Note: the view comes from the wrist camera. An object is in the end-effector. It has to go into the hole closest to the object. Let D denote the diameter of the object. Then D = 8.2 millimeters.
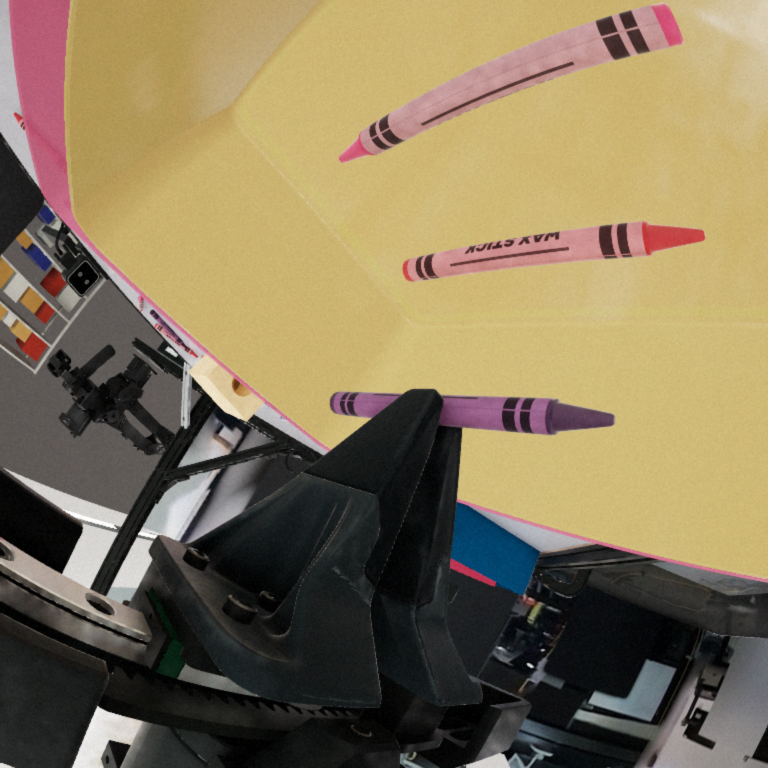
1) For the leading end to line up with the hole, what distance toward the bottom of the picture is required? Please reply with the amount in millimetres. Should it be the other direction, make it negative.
0.8

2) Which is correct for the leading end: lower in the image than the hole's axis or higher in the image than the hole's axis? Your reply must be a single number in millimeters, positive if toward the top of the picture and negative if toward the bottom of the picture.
0.8

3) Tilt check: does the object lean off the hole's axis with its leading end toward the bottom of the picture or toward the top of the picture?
down

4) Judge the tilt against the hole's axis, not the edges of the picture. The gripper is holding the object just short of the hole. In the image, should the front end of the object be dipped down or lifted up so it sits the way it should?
up

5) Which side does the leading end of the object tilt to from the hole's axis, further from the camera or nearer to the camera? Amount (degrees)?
0°

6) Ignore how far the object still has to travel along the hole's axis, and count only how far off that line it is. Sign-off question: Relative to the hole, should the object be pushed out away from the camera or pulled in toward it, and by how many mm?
In toward the camera, 2.0 mm

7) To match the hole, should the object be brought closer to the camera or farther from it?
Closer

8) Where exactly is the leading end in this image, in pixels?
(338, 402)

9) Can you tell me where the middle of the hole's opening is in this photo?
(243, 383)

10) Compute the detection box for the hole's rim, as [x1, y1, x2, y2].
[231, 371, 255, 396]

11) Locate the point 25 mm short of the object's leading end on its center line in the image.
(386, 406)

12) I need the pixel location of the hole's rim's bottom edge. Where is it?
(241, 396)

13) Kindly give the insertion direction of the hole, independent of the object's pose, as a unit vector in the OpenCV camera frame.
[-0.66, -0.08, 0.74]

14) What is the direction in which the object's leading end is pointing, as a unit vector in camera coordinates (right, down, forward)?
[-0.68, -0.01, 0.73]

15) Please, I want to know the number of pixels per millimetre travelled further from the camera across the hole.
1.7

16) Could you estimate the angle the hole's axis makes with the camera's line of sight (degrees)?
22

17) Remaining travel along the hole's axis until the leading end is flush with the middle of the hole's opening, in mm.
84.4 mm

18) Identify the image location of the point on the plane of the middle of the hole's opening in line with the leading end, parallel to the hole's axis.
(247, 383)

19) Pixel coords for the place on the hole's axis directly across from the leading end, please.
(333, 404)

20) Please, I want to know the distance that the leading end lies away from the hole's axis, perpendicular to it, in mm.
2.2
